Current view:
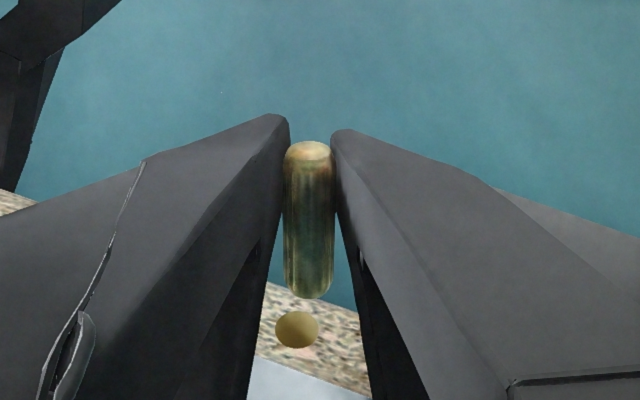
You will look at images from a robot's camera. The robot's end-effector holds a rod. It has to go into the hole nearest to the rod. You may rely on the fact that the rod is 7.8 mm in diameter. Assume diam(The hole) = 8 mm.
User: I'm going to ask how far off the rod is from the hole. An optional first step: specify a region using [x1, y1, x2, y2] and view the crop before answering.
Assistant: [140, 70, 470, 400]
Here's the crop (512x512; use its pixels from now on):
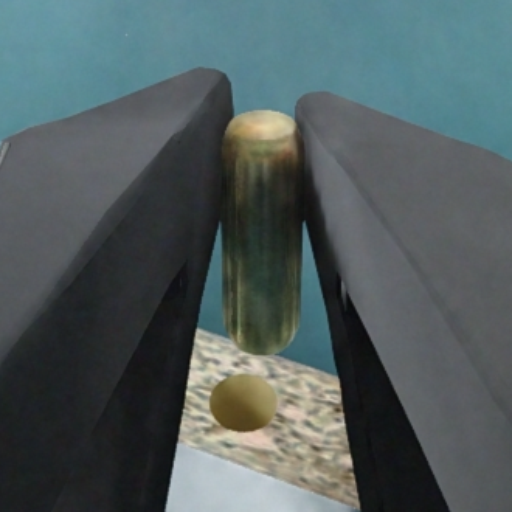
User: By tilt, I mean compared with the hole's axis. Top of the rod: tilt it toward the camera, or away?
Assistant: Toward
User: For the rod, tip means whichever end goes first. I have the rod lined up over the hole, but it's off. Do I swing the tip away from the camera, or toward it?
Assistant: Away from the camera.
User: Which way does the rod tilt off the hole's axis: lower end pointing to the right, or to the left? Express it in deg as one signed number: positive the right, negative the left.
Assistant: 1.0
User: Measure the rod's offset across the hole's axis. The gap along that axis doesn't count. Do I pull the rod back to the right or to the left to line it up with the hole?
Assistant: left
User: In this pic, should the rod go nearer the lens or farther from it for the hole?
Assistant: Farther
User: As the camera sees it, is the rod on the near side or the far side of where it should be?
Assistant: the near side
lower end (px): x=261, y=338
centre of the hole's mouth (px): x=243, y=403
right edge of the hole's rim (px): x=277, y=403
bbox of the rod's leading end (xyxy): [226, 317, 296, 361]
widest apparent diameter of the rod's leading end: 70 px
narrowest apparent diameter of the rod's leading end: 44 px
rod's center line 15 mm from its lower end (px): x=262, y=214
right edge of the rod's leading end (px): x=296, y=338
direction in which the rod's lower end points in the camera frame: [-0.01, 0.85, 0.53]
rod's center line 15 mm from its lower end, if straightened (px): x=264, y=242
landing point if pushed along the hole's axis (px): x=258, y=439
